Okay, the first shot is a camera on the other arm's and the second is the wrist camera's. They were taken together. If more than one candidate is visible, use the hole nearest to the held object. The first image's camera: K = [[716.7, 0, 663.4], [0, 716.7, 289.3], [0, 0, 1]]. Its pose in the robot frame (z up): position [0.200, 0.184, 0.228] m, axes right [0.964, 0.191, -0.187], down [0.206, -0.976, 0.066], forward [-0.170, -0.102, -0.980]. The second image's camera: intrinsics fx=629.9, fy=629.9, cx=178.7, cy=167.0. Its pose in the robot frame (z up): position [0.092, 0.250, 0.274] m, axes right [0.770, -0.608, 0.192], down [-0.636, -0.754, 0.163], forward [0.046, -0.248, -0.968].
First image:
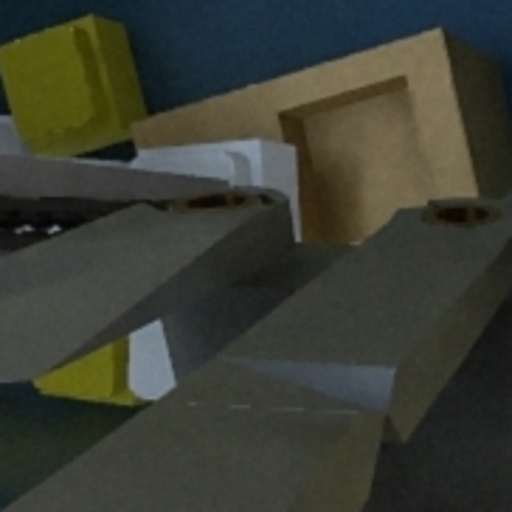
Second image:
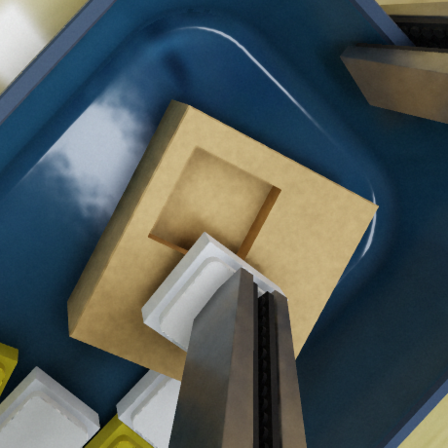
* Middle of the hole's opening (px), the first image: (356, 165)
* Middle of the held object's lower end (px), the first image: (240, 223)
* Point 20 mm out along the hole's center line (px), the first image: (294, 155)
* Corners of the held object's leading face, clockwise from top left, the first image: (179, 155), (296, 145), (304, 294), (187, 297)
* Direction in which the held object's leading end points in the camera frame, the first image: [0.27, -0.04, 0.96]
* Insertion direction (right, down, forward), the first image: [0.19, -0.07, 0.98]
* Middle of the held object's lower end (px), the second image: (211, 298)
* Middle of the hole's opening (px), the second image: (215, 213)
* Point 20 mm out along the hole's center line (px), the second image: (232, 229)
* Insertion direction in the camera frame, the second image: [-0.19, -0.16, 0.97]
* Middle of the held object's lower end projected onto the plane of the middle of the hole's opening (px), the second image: (203, 286)
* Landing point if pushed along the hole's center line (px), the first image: (275, 224)
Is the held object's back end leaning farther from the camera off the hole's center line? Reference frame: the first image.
Yes
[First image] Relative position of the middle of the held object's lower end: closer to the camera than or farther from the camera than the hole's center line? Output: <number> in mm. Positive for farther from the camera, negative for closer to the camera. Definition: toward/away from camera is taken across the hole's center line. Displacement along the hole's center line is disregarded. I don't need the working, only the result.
+19.8
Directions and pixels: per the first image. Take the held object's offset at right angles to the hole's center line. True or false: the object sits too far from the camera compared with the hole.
True
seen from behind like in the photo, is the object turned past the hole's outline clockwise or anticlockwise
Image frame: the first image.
clockwise
